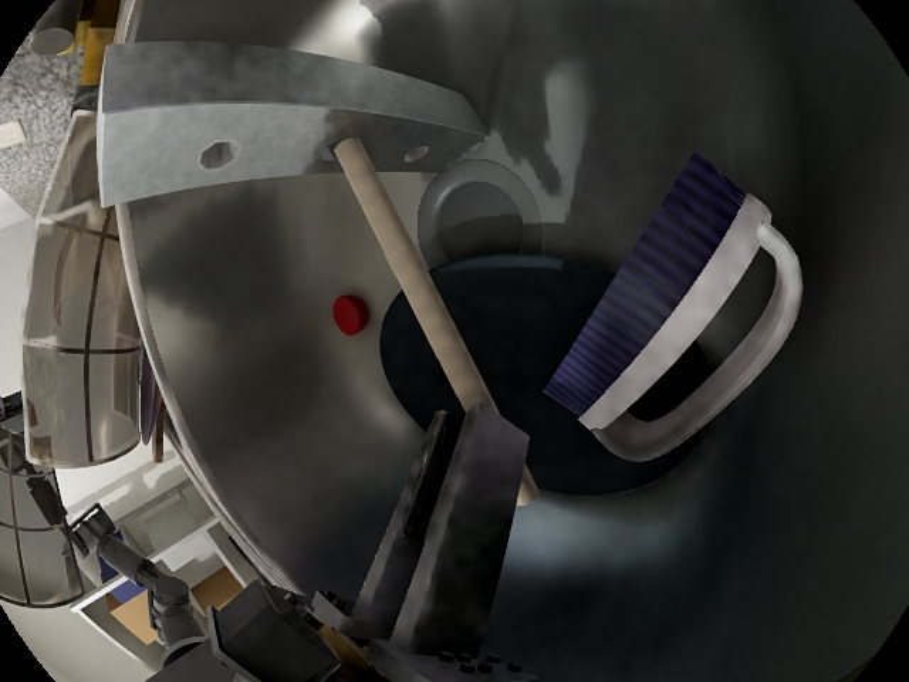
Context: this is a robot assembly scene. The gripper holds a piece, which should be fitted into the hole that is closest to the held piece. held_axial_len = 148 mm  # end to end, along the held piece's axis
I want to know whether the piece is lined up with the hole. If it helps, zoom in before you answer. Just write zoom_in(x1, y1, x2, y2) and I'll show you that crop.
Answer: zoom_in(270, 100, 430, 260)
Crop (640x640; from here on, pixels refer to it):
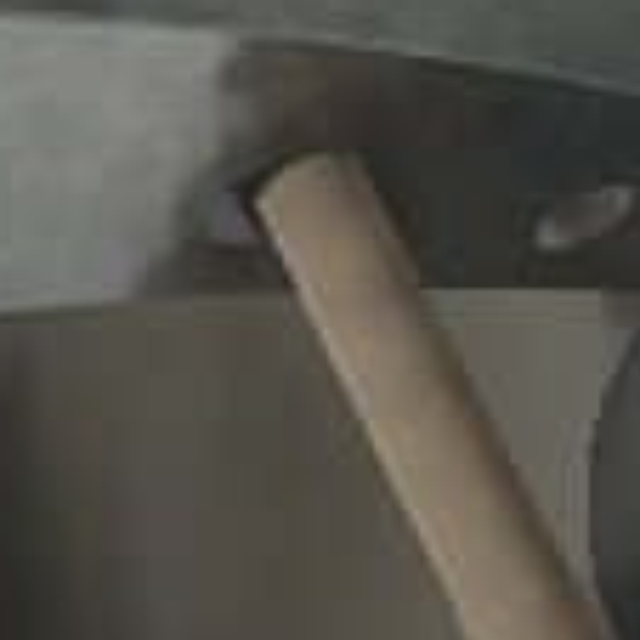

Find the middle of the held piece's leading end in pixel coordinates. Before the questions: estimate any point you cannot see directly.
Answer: [309, 188]

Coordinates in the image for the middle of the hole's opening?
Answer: [265, 202]

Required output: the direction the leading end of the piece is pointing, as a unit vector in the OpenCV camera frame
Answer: [-0.45, -0.89, -0.05]

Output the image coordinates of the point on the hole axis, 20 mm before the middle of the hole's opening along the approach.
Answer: [341, 356]

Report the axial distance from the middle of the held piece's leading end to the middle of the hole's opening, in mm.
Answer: 5.2

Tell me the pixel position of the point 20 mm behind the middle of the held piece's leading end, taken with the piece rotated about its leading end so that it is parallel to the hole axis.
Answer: [391, 350]

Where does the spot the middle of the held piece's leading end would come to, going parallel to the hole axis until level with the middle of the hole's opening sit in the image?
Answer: [290, 149]

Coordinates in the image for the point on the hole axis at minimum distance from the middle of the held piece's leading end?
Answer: [284, 240]

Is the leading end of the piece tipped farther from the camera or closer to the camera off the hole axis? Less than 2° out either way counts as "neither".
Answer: neither

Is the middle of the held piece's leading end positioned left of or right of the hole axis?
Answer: right

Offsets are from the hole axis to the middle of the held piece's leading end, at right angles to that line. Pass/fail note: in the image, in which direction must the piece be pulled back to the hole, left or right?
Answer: Left

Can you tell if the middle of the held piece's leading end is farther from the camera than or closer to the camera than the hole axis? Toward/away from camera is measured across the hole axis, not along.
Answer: closer

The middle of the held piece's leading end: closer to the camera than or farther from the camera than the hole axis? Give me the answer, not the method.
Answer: closer
